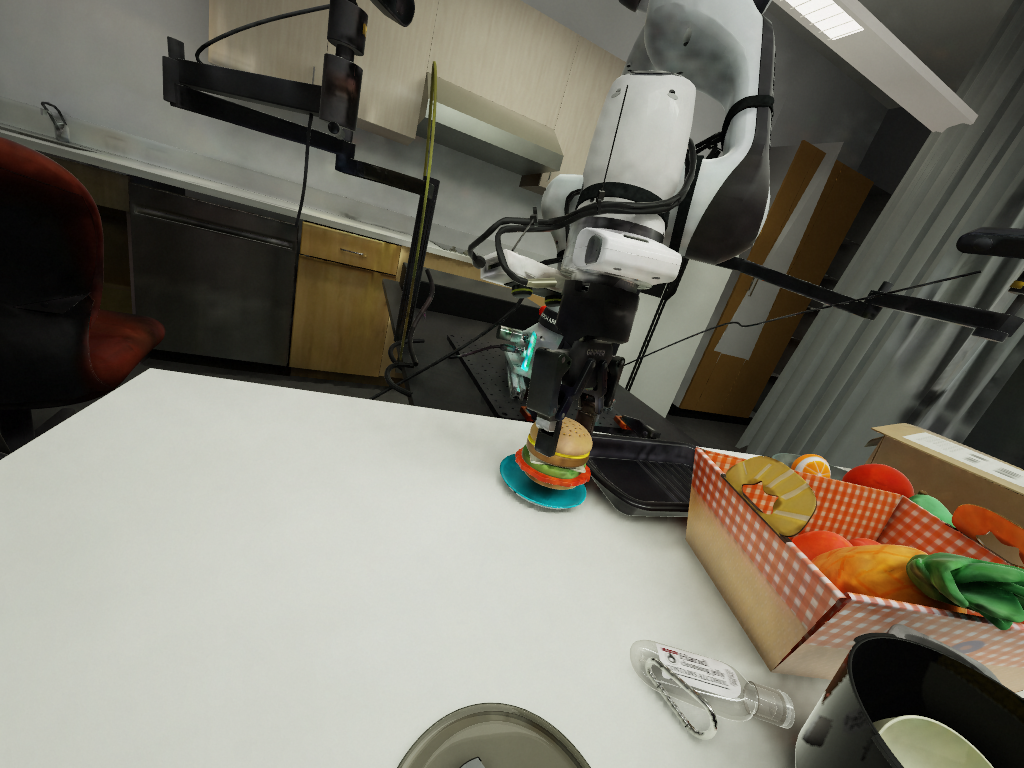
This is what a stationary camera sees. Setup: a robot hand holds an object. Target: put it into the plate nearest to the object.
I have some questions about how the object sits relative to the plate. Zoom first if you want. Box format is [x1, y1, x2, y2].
[480, 400, 650, 570]
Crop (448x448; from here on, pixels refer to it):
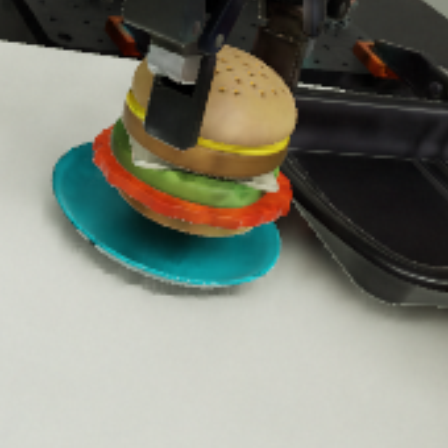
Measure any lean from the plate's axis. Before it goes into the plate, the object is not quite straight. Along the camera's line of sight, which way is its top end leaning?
Away from the camera
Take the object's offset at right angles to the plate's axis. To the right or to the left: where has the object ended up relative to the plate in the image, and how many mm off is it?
To the right, 6 mm
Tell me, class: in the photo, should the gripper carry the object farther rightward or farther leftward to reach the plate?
It should carry it farther leftward.
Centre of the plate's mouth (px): (167, 205)
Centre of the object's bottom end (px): (185, 196)
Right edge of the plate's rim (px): (275, 248)
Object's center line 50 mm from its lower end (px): (215, 88)
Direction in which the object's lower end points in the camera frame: [-0.22, 0.94, 0.27]
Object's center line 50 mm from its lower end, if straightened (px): (223, 93)
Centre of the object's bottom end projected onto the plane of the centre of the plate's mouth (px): (179, 212)
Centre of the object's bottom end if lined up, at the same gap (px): (172, 189)
